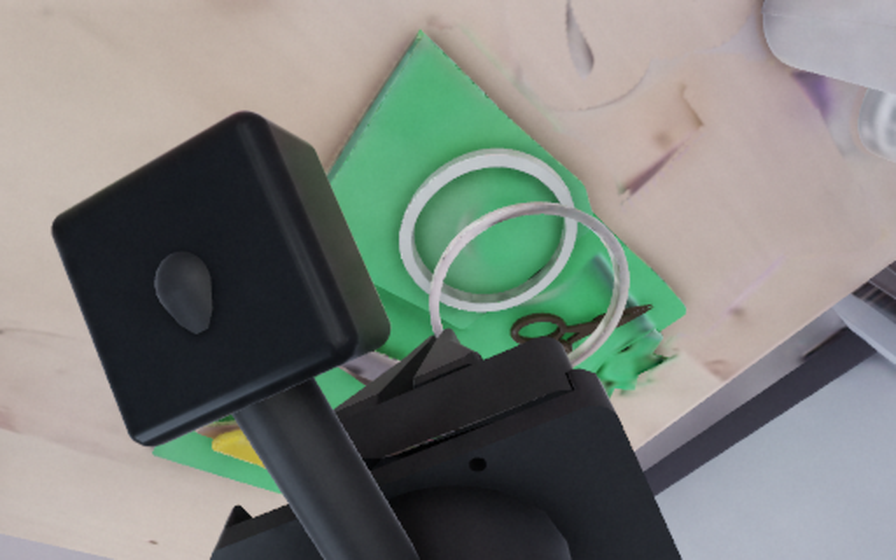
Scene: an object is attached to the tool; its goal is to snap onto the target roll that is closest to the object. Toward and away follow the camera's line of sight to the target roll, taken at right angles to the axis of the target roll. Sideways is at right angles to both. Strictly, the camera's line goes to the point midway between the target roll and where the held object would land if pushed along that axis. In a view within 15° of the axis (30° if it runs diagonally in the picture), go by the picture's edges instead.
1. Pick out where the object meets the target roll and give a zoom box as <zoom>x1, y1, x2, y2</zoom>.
<zoom>330, 90, 740, 500</zoom>
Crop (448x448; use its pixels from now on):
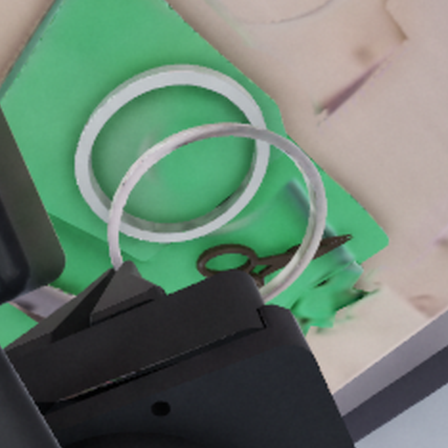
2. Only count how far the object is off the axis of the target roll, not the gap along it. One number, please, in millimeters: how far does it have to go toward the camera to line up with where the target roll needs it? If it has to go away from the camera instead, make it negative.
+10 mm
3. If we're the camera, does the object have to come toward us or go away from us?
toward us
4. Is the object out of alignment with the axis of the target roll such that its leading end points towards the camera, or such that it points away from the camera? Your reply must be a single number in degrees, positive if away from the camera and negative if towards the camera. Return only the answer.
10
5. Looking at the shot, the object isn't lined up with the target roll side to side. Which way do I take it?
Left
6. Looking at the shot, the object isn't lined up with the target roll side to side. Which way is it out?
Right
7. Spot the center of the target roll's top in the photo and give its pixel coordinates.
[174, 166]
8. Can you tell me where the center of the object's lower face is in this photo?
[213, 228]
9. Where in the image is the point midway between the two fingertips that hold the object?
[127, 276]
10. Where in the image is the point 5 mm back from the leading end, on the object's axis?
[216, 234]
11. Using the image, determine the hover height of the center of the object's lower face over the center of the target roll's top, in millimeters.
39 mm
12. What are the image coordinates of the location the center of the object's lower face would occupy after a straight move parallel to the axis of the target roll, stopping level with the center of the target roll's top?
[191, 178]
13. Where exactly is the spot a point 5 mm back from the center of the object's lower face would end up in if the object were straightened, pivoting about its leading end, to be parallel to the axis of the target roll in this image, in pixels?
[217, 235]
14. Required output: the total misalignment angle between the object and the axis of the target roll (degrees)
10 degrees
